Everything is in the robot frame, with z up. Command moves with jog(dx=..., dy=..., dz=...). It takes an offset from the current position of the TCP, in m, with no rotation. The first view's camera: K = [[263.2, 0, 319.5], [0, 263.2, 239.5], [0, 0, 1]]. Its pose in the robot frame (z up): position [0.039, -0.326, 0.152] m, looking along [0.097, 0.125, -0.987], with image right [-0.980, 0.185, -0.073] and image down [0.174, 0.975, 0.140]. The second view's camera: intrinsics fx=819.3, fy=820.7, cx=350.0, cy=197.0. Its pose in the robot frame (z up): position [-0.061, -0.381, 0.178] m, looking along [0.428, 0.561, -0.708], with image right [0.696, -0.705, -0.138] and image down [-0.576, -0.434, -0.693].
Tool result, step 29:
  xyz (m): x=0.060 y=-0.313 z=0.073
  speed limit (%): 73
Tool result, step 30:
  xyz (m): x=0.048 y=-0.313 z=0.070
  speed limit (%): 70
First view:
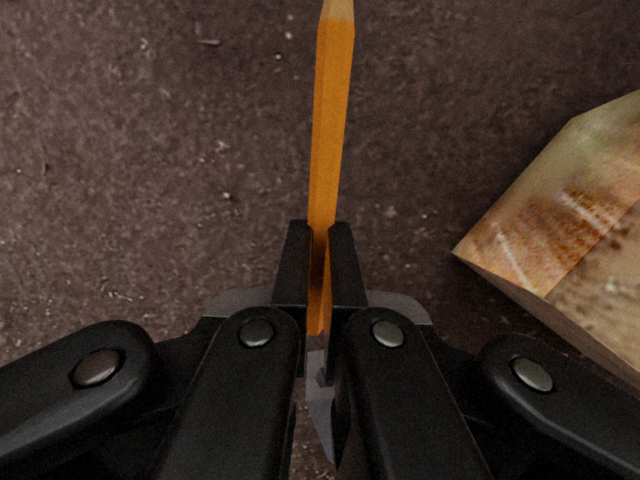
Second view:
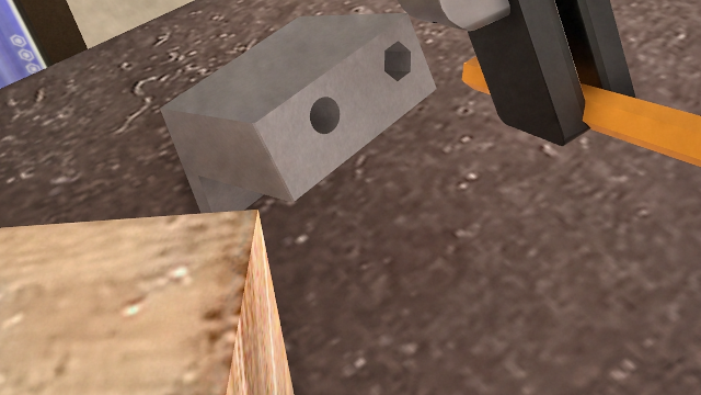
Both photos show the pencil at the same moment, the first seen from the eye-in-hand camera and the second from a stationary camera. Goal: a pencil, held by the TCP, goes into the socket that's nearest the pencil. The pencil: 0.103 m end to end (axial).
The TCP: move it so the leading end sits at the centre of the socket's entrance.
jog(dx=0.000, dy=0.025, dz=-0.007)
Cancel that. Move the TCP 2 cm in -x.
jog(dx=-0.020, dy=0.000, dz=0.000)
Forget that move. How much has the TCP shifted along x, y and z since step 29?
x=-0.012 y=0.000 z=-0.003
